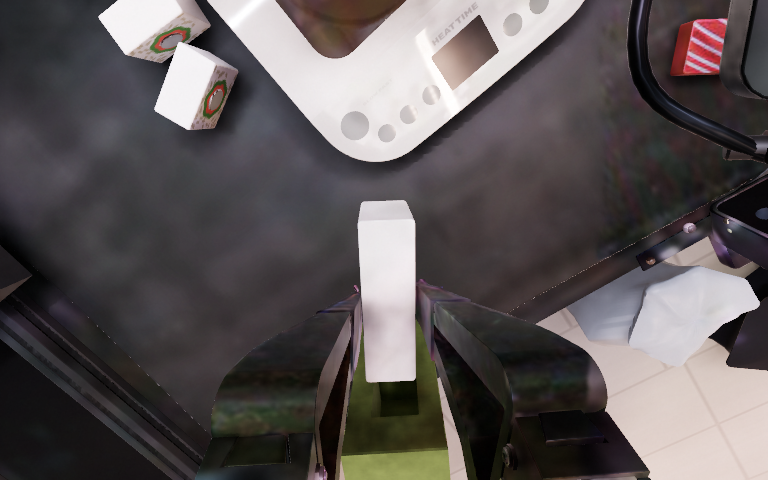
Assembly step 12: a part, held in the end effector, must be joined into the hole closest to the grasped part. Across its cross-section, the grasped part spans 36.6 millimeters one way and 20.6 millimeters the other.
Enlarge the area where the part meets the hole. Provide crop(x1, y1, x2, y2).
crop(190, 150, 520, 480)
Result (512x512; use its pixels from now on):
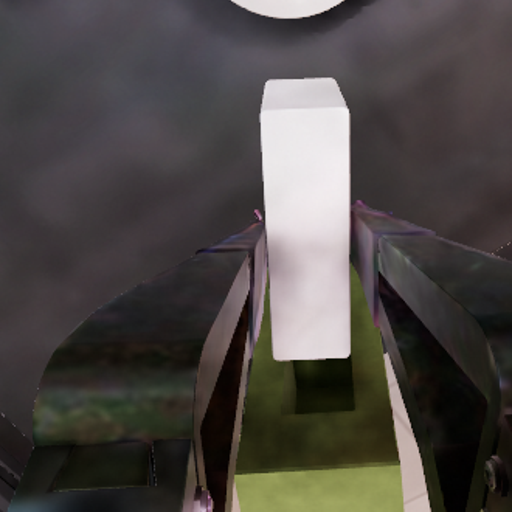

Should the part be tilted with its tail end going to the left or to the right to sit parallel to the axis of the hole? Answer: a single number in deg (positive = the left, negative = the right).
+5

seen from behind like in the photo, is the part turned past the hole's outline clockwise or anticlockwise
anticlockwise

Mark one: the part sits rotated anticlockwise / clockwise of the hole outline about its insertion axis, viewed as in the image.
anticlockwise

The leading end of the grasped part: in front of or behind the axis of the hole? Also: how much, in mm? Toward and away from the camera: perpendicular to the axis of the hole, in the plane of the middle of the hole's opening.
In front, 5.5 mm

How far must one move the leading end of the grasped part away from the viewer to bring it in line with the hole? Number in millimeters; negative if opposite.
+5.5

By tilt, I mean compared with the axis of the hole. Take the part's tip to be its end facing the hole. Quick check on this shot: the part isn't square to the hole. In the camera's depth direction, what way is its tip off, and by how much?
Toward the camera, 2°

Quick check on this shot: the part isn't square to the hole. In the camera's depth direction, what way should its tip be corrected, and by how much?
Away from the camera, 2°

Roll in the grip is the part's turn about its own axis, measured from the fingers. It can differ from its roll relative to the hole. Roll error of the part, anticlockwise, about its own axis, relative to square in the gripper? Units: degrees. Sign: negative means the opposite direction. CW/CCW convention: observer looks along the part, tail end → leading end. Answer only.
-2

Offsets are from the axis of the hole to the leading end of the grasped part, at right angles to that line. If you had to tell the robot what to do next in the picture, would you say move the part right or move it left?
I'd say move it right.

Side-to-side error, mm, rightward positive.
-0.8 mm

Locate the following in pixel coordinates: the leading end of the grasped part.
[309, 318]

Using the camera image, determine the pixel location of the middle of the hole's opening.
[318, 366]

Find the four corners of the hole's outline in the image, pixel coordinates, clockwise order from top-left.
[287, 330], [349, 326], [355, 410], [280, 415]

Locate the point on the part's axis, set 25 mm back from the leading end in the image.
[306, 242]

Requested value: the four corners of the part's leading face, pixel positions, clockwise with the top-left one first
[275, 286], [338, 284], [350, 358], [272, 361]

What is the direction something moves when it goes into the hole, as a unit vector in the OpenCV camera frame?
[0.12, 0.94, 0.32]

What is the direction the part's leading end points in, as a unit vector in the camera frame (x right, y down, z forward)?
[0.03, 0.96, 0.29]

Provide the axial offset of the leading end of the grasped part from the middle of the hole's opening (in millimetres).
22.3 mm

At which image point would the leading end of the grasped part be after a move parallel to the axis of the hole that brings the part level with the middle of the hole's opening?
[317, 379]

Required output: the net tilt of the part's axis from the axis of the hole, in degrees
5°
